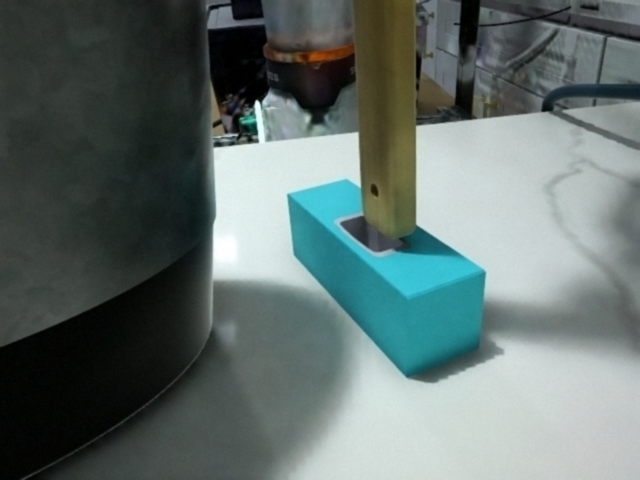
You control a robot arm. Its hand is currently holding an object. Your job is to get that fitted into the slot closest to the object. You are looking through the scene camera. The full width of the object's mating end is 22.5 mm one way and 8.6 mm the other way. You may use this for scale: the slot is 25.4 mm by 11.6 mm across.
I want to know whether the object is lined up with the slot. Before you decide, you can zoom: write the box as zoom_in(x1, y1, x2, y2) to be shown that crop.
zoom_in(200, 0, 570, 370)
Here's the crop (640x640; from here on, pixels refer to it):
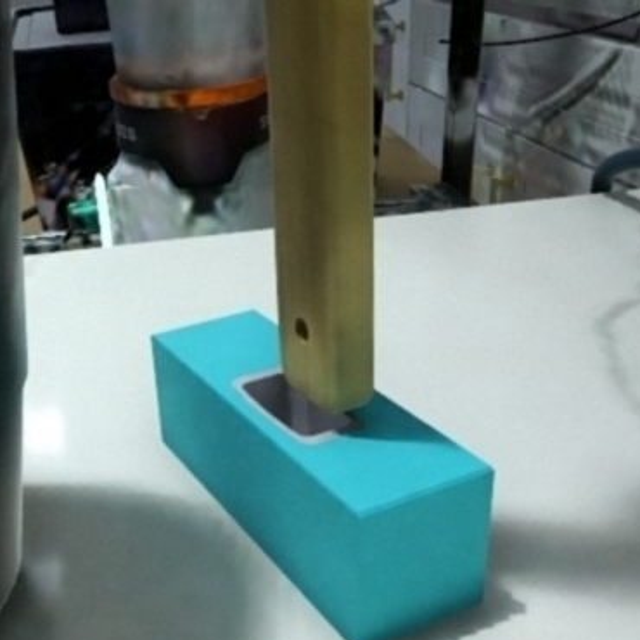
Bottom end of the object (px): (323, 395)
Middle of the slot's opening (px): (293, 403)
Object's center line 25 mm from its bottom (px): (319, 268)
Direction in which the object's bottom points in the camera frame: [0.09, 0.88, 0.47]
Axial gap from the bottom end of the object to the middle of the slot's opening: 2.5 mm
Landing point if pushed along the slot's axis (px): (323, 407)
